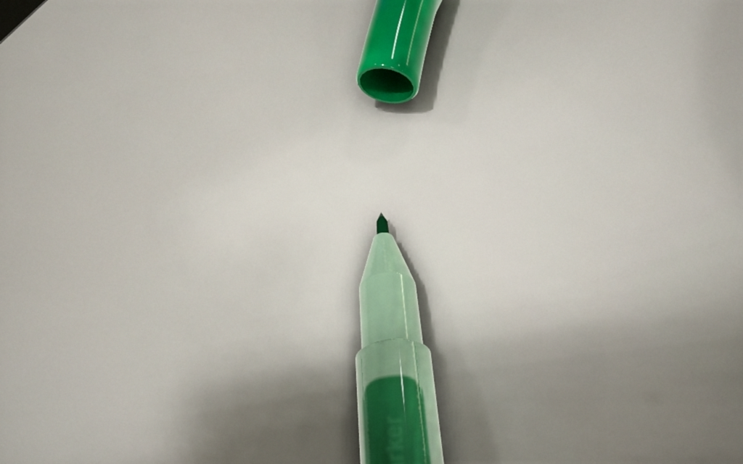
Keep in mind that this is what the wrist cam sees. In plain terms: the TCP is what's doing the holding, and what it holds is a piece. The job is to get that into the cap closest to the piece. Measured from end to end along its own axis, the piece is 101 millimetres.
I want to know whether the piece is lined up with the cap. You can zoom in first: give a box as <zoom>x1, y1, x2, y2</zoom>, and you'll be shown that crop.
<zoom>220, 0, 630, 410</zoom>
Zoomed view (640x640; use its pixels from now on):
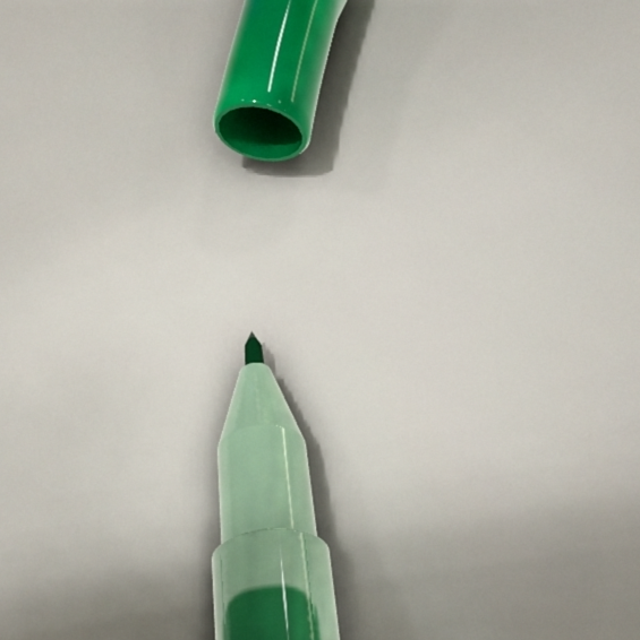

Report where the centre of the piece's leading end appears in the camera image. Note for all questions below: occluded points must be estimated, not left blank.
(251, 331)

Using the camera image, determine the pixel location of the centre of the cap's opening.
(260, 133)

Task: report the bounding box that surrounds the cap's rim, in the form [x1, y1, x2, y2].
[219, 106, 301, 158]

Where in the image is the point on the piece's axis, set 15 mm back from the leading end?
(262, 457)

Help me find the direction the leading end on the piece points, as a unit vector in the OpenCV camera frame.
[-0.06, -0.81, 0.59]

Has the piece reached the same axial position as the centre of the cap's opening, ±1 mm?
No

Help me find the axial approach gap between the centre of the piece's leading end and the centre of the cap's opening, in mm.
21

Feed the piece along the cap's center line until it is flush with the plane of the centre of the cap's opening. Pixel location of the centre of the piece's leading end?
(287, 159)

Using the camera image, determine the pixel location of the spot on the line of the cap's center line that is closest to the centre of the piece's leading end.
(221, 308)

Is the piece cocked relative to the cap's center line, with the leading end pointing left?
Yes

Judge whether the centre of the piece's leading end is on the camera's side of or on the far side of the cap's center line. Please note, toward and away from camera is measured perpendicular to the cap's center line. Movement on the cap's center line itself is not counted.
Far side

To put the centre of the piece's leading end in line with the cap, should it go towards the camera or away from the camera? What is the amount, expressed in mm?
4 mm towards

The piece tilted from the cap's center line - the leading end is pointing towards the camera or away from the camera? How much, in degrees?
15 deg away

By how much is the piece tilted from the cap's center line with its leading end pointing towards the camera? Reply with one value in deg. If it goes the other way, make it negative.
-15

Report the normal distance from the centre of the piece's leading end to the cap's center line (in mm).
5
